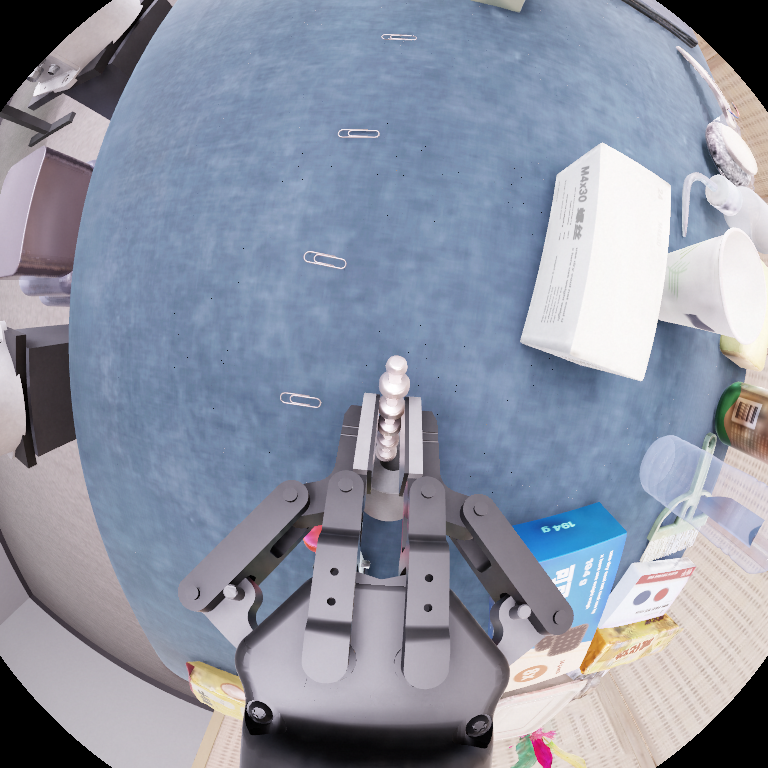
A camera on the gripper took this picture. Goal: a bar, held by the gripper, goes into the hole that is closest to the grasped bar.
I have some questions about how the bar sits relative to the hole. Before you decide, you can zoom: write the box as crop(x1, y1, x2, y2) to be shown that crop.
crop(330, 370, 460, 500)
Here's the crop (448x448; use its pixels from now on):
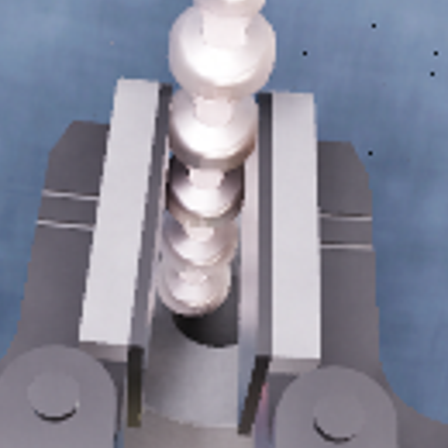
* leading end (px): [192, 283]
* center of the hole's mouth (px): [216, 309]
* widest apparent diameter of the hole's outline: 90 px
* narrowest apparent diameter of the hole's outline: 74 px
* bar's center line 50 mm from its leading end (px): [212, 122]
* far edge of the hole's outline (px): [220, 272]
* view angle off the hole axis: 33 deg
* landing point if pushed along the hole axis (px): [190, 298]
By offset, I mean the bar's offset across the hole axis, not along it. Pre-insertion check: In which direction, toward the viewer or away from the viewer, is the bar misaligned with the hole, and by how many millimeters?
Away from the viewer, 1.6 mm
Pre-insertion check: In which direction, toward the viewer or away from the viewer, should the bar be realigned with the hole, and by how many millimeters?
Toward the viewer, 1.6 mm
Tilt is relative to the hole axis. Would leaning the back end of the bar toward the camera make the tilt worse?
Yes
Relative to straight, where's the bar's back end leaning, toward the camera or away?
It's leaning toward the camera.
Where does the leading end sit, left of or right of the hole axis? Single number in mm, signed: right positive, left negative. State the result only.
-4.2
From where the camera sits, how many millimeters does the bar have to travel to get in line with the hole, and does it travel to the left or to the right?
4.2 mm, to the right
